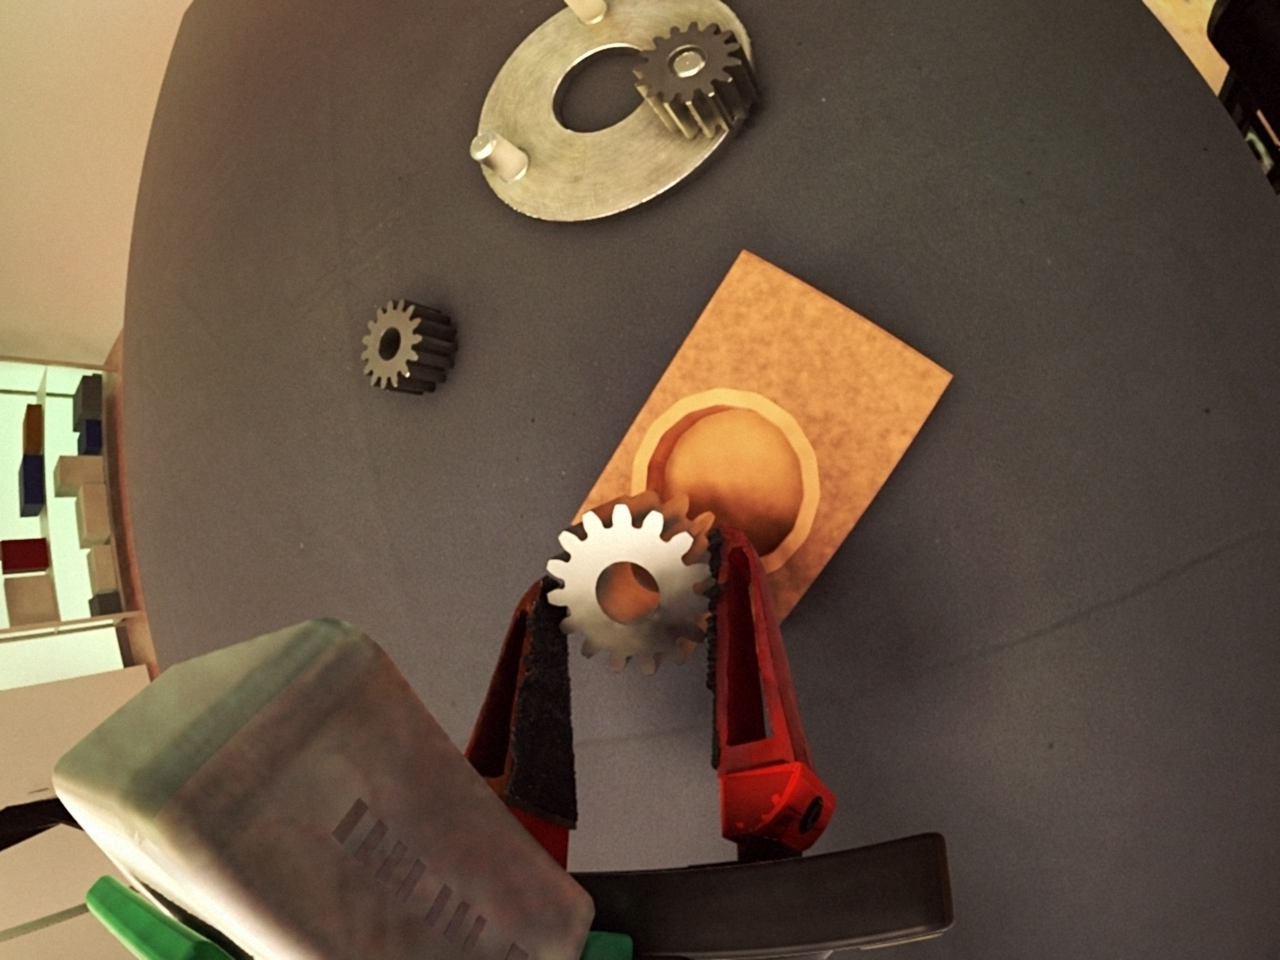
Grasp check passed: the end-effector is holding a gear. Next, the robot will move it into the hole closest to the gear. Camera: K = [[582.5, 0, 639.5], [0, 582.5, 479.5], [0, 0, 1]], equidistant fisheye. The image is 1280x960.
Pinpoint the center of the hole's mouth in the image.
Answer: [721, 486]

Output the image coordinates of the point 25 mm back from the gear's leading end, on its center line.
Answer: [627, 593]

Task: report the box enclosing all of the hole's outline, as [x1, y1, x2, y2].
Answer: [645, 405, 802, 568]

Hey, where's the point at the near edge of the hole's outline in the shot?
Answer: [801, 465]

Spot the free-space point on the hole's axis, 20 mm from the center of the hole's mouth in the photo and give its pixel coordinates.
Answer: [700, 488]

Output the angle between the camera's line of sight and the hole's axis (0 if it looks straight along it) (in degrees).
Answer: 16°

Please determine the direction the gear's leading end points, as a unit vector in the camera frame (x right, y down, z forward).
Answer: [0.31, -0.12, 0.94]

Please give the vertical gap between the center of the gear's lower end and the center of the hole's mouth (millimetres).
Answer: 16 mm

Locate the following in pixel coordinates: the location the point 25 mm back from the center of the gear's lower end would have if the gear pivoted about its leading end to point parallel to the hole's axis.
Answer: [617, 580]

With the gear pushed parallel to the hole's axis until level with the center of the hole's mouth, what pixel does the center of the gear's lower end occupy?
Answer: [678, 557]

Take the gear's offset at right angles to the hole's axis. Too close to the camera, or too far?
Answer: Too far.

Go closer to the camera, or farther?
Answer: Closer.

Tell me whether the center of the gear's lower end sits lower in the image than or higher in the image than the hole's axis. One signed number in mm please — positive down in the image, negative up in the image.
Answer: 17

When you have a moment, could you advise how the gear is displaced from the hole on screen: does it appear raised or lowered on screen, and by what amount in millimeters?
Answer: Lowered, 17 mm

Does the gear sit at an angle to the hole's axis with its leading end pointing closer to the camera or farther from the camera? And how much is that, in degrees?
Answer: Farther, 4°

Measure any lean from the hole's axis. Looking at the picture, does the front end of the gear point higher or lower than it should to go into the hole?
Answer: higher

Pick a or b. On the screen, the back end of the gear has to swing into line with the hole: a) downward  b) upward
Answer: b
